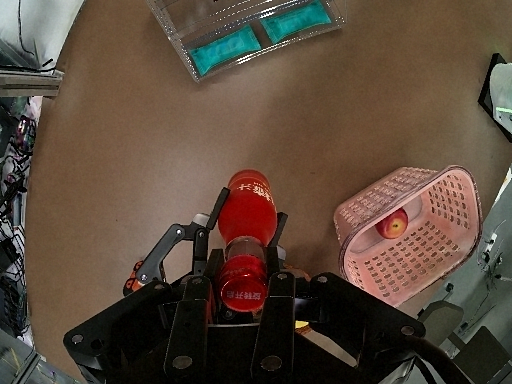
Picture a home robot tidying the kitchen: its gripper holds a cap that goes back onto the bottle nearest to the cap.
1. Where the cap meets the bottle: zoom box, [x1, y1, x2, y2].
[180, 210, 280, 310]
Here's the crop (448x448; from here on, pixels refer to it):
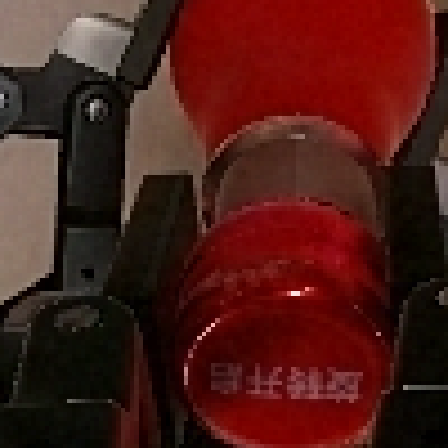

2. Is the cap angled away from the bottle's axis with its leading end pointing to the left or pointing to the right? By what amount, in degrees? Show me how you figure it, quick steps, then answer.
Leading end at [289, 289]
10 mm back along its center line: [287, 335]
If it were straight, that would be at [287, 335]
The difference has a component of 0.3 px to the left
At about 8.16 px/mm, that's 0.3 / 8.16 = 0.0 mm
Its back end leans asin(0.0 / 10) = 0° that way
Final answer: 0°
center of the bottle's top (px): [293, 269]
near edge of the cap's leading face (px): [292, 197]
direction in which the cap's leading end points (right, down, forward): [-0.01, -0.29, 0.96]
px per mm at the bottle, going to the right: 7.4
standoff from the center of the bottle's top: 7.2 mm
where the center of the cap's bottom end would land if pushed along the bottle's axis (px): [290, 259]
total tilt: 0°
